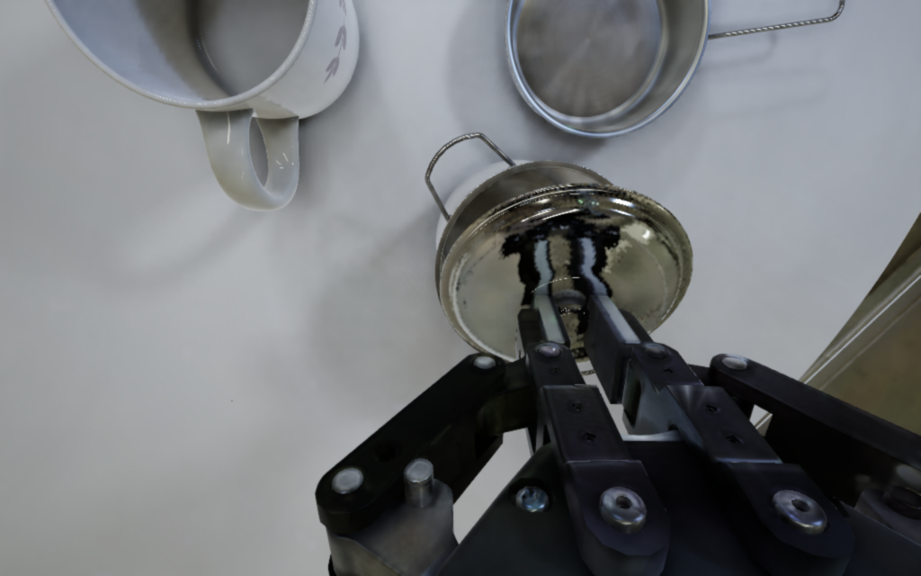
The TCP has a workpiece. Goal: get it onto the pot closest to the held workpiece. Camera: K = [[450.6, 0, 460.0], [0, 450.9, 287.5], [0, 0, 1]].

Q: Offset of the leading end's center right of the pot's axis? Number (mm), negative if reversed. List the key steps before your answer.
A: Leading end at (562, 291), pot at (541, 271)
Gap along the axis ≈ 26.7 mm
Pushed straight on, it lands at (544, 271)
Its miss has a component of 2.3 px right
Scale that way ≈ 2.2 px/mm
Offset = 2.3 / 2.2 = 1.0 mm
=> +1.0

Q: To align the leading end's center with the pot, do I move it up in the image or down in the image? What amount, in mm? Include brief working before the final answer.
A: Leading end at (562, 291), pot at (541, 271)
Gap along the axis ≈ 26.7 mm
Pushed straight on, it lands at (544, 271)
Its miss has a component of 0.4 px down in the image
Scale that way ≈ 2.16 px/mm
Offset = 0.4 / 2.16 = 0.2 mm
=> Up, 0.2 mm

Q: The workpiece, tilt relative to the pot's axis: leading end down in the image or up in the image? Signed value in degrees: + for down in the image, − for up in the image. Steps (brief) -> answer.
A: Leading end at (562, 291)
10 mm back along its center line: (566, 309)
If it were straight, that would be at (570, 299)
The difference has a component of 10.9 px down in the image
At about 2.53 px/mm, that's 10.9 / 2.53 = 4.3 mm
Its back end leans asin(4.3 / 10) = 25° that way, so its leading end points up in the image
=> -25

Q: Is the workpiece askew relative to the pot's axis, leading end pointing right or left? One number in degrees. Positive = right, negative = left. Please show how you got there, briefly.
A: Leading end at (562, 291)
10 mm back along its center line: (566, 309)
If it were straight, that would be at (570, 299)
The difference has a component of 2.4 px left
At about 2.63 px/mm, that's 2.4 / 2.63 = 0.9 mm
Its back end leans asin(0.9 / 10) = 5° that way, so its leading end points right
=> +5

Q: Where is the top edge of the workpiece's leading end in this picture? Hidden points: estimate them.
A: (584, 183)

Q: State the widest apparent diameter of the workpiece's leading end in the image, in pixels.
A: 255 px

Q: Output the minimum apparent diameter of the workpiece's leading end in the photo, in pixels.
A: 177 px

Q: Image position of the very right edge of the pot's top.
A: (645, 268)

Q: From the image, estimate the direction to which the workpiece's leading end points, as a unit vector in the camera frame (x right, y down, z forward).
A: [0.01, -0.69, 0.72]

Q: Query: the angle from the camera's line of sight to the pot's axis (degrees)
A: 22°

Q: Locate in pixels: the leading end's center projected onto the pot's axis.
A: (559, 290)
